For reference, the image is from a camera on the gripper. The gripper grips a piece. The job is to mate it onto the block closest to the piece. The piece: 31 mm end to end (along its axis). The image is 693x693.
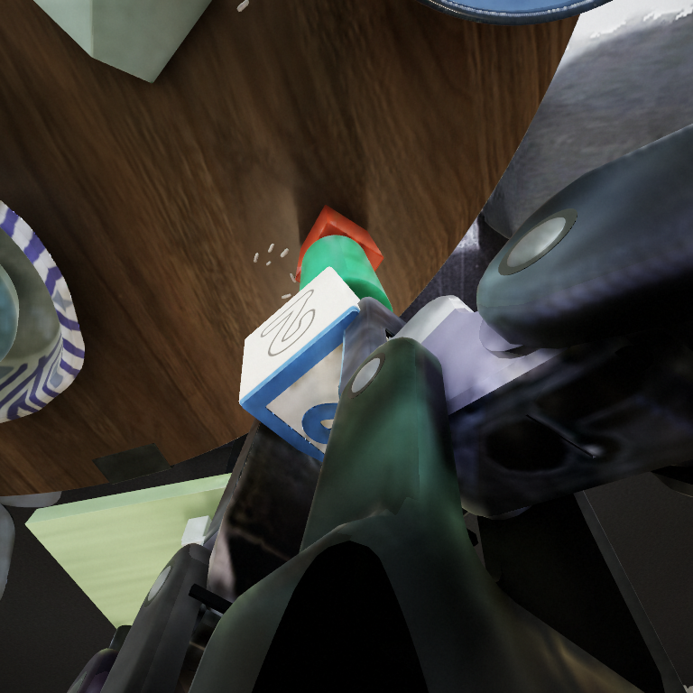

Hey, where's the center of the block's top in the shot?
(345, 326)
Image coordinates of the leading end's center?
(322, 340)
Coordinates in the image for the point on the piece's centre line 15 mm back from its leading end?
(331, 366)
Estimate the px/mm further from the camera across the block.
3.1
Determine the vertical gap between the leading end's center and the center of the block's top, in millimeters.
4.9
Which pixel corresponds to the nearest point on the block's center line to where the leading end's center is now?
(346, 333)
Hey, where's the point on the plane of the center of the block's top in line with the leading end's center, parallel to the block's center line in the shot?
(322, 332)
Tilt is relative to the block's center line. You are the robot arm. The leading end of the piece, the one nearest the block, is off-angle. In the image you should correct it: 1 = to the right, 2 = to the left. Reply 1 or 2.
1
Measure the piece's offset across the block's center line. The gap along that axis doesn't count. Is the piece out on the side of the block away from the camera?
Yes
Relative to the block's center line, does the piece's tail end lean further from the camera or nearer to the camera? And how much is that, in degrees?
0°
